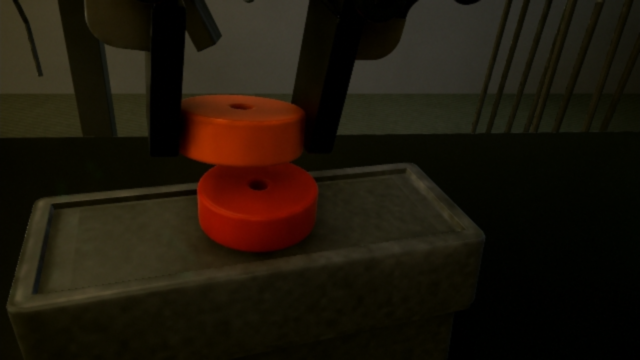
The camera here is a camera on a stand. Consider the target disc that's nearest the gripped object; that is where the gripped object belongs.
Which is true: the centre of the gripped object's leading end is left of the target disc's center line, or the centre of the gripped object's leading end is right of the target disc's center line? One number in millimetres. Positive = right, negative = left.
-5

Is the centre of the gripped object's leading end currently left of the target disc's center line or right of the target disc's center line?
Left

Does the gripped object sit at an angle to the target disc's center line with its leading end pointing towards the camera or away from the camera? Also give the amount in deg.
Towards, 11°

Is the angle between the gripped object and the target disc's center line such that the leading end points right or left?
Left
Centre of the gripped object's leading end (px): [240, 148]
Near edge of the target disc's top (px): [259, 218]
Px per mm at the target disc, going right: 3.6
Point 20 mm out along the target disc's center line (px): [259, 118]
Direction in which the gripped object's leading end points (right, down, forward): [-0.09, 0.94, 0.33]
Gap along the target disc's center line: 11 mm
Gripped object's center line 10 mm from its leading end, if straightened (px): [239, 114]
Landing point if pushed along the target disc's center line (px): [240, 183]
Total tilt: 11°
